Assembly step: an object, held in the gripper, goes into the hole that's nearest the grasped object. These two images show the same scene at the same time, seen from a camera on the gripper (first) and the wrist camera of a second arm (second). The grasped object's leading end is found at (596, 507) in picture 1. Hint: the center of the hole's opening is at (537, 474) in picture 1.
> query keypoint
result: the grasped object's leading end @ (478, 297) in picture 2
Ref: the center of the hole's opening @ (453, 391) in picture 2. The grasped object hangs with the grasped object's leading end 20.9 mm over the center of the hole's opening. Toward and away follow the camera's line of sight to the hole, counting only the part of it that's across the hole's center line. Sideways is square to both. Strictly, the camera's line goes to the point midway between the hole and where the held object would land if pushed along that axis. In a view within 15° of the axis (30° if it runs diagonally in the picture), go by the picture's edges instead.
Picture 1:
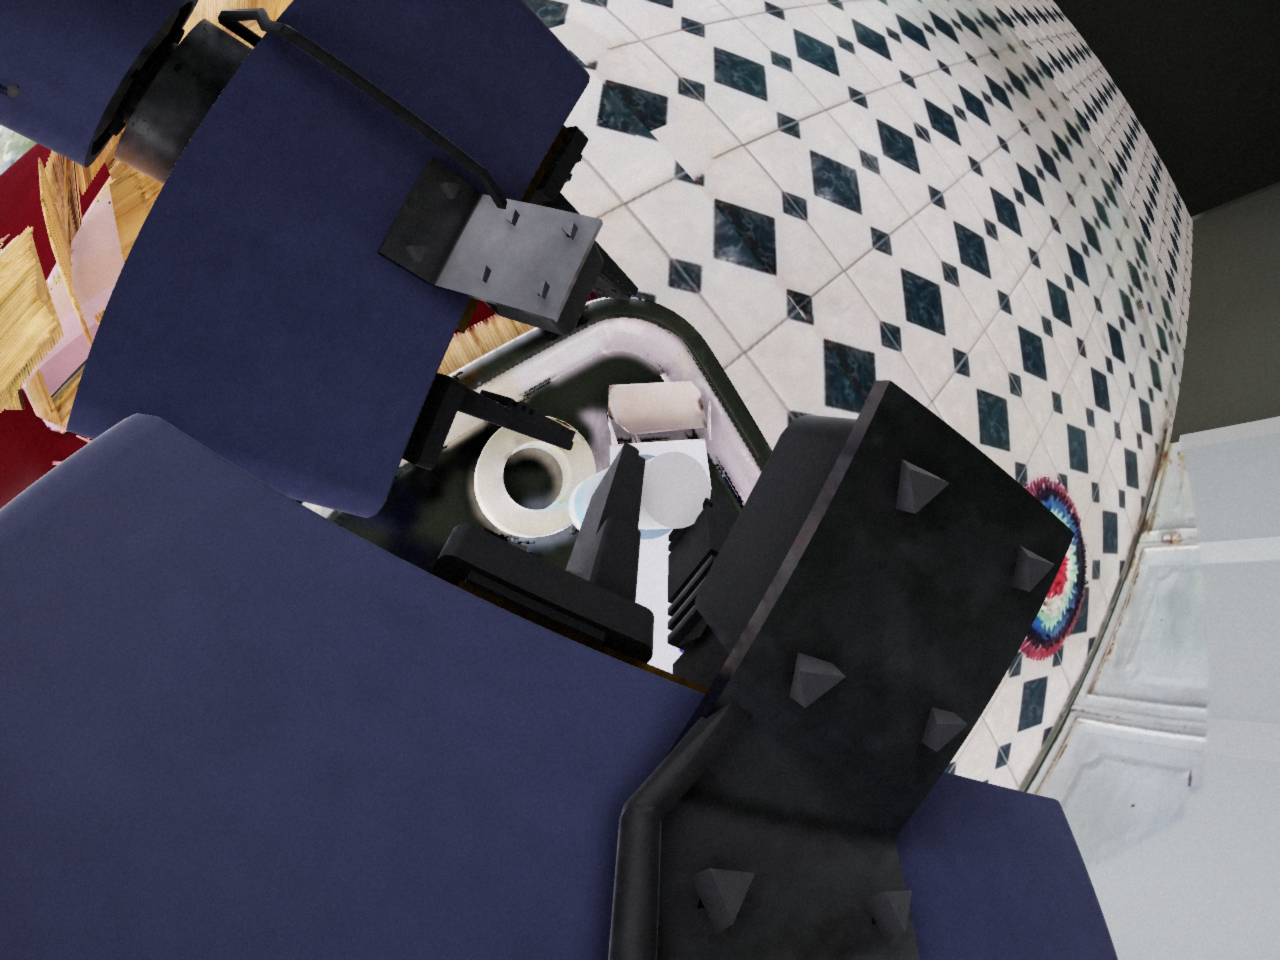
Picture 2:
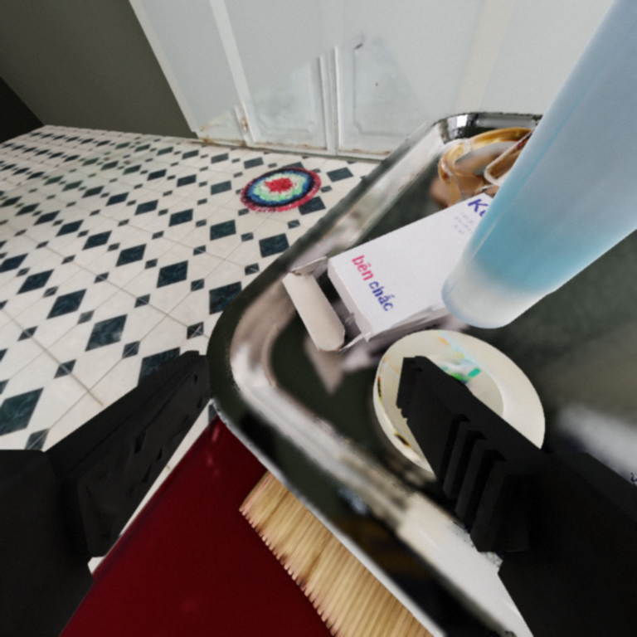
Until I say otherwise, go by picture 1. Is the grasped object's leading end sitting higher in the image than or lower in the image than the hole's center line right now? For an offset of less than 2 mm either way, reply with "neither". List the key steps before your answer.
Leading end at (596, 507), hole at (537, 474)
Gap along the axis ≈ 20.9 mm
Pushed straight in, it lands at (582, 511)
Its miss has a component of 34.5 px toward the bottom of the picture
Scale that way ≈ 2.54 px/mm
Offset = 34.5 / 2.54 = 13.6 mm
Answer: lower
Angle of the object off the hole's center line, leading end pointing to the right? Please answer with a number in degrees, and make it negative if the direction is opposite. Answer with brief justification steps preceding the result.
Leading end at (596, 507)
50 mm back along its center line: (632, 499)
If it were straight, that would be at (644, 496)
The difference has a component of 11.8 px to the left
At about 3.4 px/mm, that's 11.8 / 3.4 = 3.5 mm
Its tail end leans asin(3.5 / 50) = 4° that way, so its leading end points to the right
Answer: +4
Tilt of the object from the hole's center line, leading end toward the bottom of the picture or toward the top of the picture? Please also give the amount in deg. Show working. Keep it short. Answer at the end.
Leading end at (596, 507)
50 mm back along its center line: (632, 499)
If it were straight, that would be at (644, 496)
The difference has a component of 3.8 px toward the bottom of the picture
At about 3.59 px/mm, that's 3.8 / 3.59 = 1.1 mm
Its tail end leans asin(1.1 / 50) = 1° that way, so its leading end points toward the top of the picture
Answer: up, 1°
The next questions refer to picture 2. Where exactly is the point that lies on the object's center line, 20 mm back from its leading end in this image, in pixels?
(525, 245)
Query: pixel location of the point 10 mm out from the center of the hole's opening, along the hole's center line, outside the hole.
(466, 381)
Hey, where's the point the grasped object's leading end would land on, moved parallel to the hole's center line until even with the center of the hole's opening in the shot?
(453, 332)
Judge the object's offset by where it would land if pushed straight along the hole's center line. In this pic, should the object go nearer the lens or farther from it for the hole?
Nearer
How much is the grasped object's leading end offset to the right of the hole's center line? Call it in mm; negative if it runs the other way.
-12.1
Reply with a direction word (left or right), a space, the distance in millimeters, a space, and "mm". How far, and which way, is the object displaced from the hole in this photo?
left 12.1 mm
